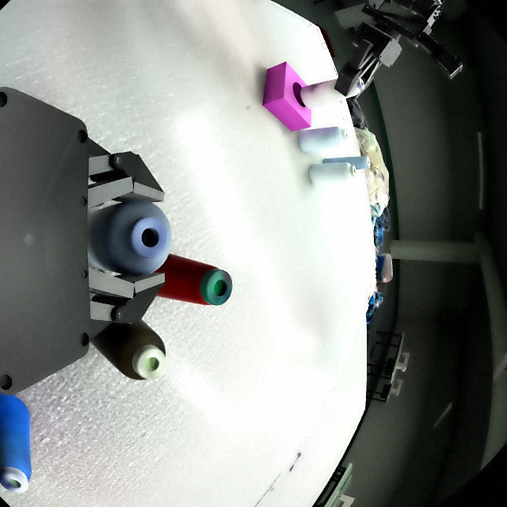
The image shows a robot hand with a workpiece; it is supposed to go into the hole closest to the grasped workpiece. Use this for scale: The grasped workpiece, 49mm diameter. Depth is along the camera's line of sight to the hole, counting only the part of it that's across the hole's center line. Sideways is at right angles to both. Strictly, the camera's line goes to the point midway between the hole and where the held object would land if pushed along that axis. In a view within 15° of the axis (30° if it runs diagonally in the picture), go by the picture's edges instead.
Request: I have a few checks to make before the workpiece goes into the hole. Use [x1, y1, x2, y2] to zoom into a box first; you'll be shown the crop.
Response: [280, 60, 380, 160]
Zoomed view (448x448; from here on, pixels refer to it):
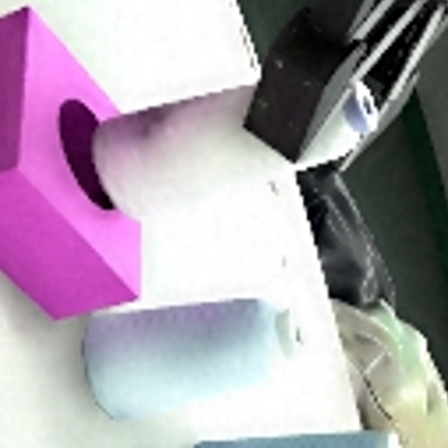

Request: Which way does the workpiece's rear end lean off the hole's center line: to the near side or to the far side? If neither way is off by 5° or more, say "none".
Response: Near side

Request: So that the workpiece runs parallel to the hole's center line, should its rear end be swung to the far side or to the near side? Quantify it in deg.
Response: 7.7° to the far side

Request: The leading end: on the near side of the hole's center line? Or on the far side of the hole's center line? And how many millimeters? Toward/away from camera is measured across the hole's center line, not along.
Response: Unclear from this view: probably between 1.0 mm to the near side and 16.0 mm to the far side. A closer look or another angle would help.

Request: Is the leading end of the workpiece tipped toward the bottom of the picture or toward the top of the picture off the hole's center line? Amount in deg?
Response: 1.4° down

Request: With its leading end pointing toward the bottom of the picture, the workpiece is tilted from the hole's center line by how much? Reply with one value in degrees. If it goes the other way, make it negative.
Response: 1.4

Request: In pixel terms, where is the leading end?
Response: [123, 171]

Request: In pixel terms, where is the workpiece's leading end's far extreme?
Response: [148, 163]

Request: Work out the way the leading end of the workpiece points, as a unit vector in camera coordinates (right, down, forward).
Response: [-0.68, -0.11, 0.73]

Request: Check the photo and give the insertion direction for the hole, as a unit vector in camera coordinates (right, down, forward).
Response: [-0.77, -0.05, 0.64]

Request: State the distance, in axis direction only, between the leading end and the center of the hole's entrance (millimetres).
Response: 9.7

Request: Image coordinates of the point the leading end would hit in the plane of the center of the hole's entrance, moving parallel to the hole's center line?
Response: [104, 176]

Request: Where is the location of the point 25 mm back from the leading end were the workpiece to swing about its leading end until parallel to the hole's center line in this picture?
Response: [175, 156]
